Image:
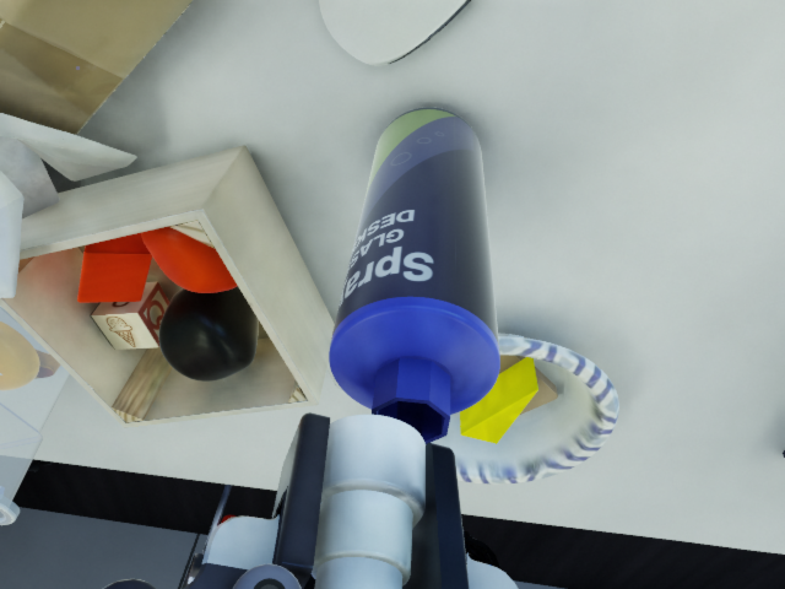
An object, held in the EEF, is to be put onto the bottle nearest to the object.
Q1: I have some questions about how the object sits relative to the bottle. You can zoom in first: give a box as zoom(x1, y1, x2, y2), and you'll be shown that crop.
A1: zoom(200, 269, 520, 589)
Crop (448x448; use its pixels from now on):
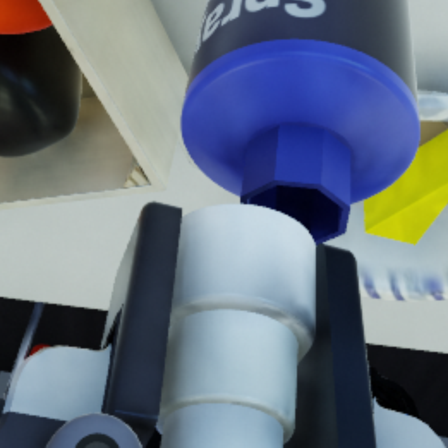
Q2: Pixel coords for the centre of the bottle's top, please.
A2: [294, 216]
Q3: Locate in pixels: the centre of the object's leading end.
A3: [240, 248]
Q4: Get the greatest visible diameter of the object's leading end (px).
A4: 152 px
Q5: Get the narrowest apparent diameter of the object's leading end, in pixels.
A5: 87 px
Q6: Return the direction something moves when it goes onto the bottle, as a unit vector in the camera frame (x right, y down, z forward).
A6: [0.08, -0.65, 0.75]
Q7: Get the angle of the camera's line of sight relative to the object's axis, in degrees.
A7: 56.8 deg
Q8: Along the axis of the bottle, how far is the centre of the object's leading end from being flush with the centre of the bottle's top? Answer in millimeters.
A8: 10 mm
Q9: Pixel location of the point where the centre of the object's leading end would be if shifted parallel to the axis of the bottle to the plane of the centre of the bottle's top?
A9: [245, 204]
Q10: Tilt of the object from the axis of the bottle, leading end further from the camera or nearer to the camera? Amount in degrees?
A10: further, 0.5 deg
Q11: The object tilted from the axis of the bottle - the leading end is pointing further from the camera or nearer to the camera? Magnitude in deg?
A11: further, 0.5 deg
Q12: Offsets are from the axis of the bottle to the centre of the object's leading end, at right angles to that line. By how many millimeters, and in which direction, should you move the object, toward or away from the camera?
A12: 2 mm away from the camera
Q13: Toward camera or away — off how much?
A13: 2 mm toward the camera.
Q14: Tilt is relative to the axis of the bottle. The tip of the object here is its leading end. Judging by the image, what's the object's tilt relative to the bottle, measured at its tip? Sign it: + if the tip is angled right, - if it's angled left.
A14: -2.2°
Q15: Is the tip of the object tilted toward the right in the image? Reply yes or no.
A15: no
